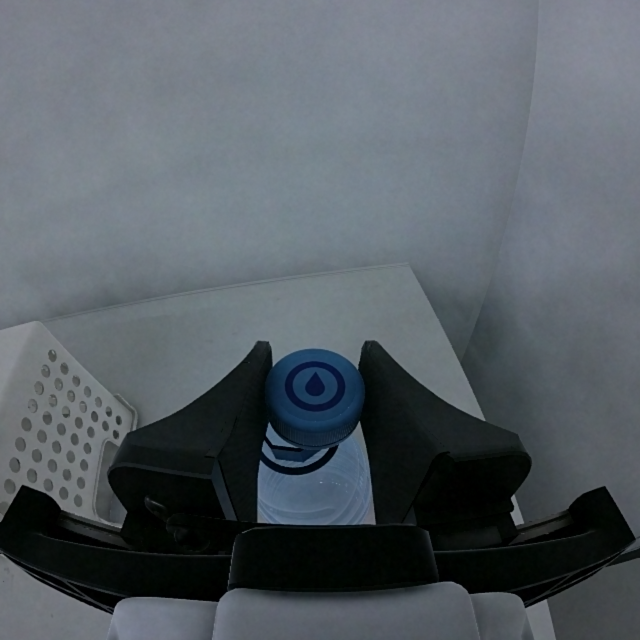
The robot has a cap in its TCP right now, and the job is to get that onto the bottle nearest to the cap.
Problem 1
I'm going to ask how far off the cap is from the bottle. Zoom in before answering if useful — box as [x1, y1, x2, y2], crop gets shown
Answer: [210, 280, 410, 480]
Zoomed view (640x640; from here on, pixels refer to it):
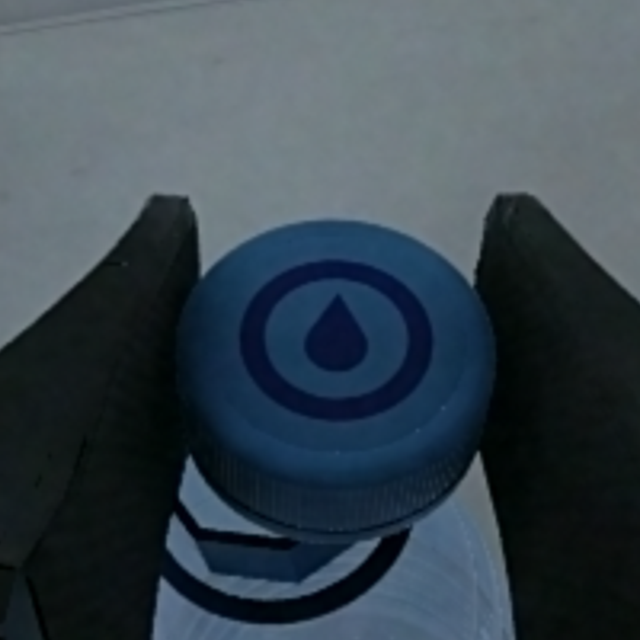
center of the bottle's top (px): [259, 442]
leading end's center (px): [332, 406]
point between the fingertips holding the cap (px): [334, 287]
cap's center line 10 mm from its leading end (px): [335, 355]
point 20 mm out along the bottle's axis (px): [229, 339]
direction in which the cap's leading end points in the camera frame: [-0.04, 0.70, 0.71]
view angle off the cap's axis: 30 degrees
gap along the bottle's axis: 3.3 mm
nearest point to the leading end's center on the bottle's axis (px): [255, 427]
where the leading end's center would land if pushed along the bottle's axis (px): [334, 422]

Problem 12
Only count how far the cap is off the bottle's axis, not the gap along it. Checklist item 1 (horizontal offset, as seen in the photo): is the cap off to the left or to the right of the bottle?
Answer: Right

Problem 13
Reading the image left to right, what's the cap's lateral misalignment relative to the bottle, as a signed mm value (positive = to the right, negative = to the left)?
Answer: +8.2 mm

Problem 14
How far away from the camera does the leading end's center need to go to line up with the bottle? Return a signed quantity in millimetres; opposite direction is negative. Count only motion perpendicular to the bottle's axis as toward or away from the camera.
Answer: -0.5

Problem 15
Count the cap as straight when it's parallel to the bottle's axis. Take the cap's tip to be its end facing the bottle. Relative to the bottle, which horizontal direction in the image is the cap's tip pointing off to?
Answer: Left

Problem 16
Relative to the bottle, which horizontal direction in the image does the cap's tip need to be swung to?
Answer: Right

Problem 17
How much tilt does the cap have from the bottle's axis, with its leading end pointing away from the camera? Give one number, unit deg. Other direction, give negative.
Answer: 2
